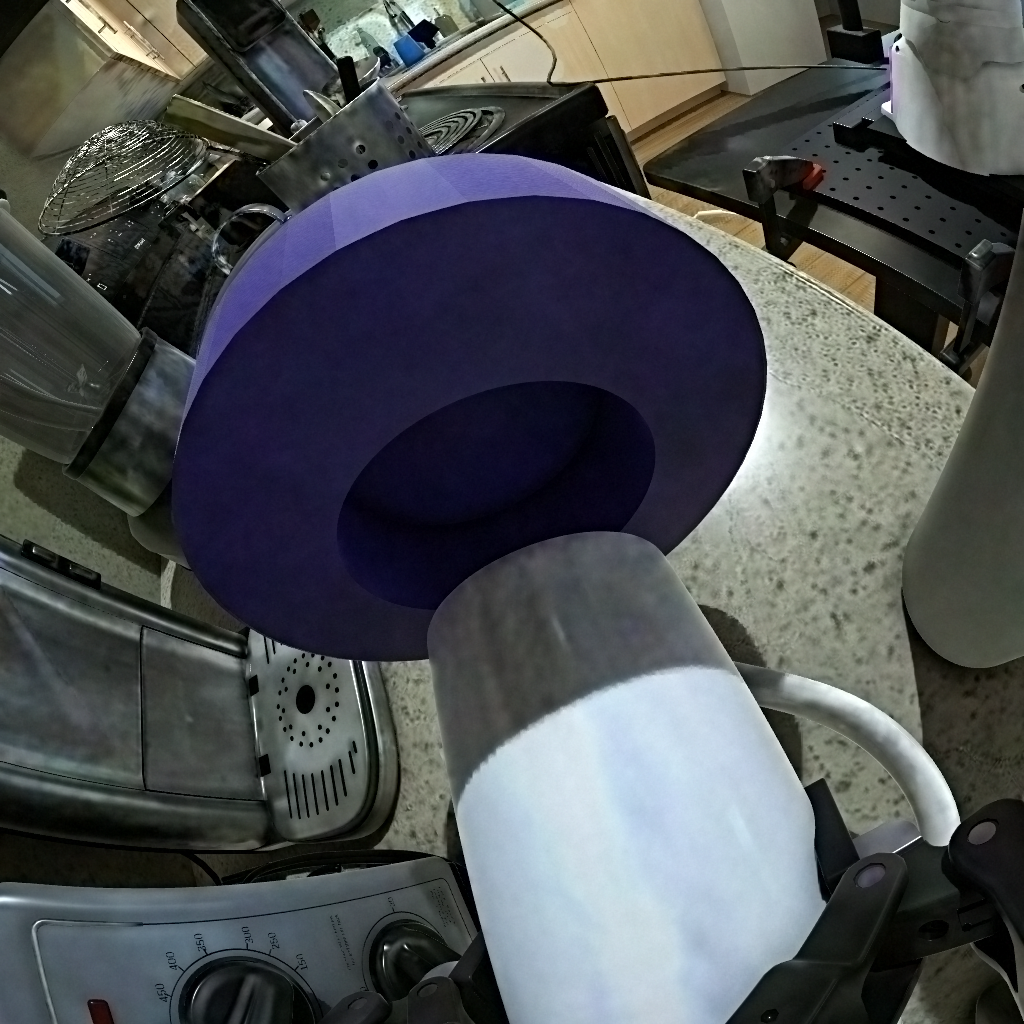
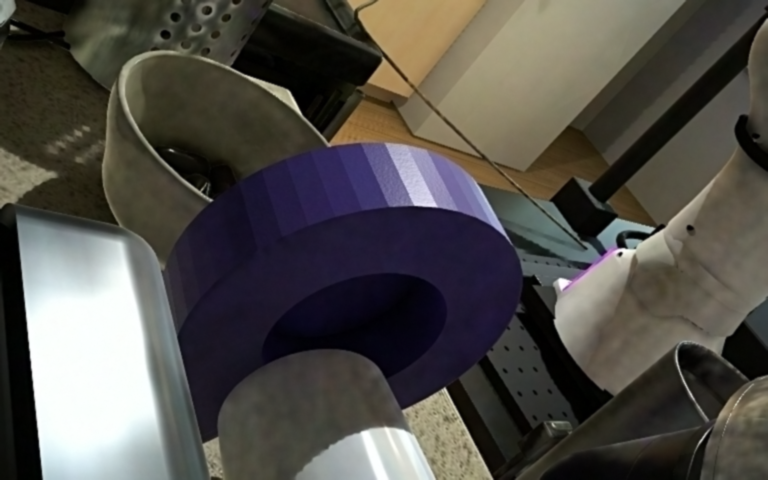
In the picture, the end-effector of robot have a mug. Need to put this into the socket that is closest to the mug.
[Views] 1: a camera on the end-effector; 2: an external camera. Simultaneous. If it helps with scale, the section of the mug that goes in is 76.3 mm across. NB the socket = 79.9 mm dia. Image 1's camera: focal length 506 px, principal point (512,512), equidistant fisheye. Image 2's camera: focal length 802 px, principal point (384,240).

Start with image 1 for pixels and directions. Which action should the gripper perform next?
Tilt the mug's rear end 2° to the right and 3° away from the viewer, pivoting on its leading end. Move the mug 34.9 mm toward the viewer. Then slide it straight in.
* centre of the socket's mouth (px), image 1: (506,520)
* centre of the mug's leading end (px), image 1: (547,605)
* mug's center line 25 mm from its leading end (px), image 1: (577,683)
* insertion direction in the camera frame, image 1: [-0.33, -0.75, 0.58]
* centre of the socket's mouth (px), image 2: (356,338)
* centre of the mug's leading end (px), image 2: (301,400)
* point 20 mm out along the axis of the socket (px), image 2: (370,377)
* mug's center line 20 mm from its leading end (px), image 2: (313,440)
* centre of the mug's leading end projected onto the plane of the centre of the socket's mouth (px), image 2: (296,383)
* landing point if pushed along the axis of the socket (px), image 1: (536,580)

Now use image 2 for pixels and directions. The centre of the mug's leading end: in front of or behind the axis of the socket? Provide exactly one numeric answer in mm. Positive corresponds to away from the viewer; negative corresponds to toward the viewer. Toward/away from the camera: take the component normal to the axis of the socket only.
18.4
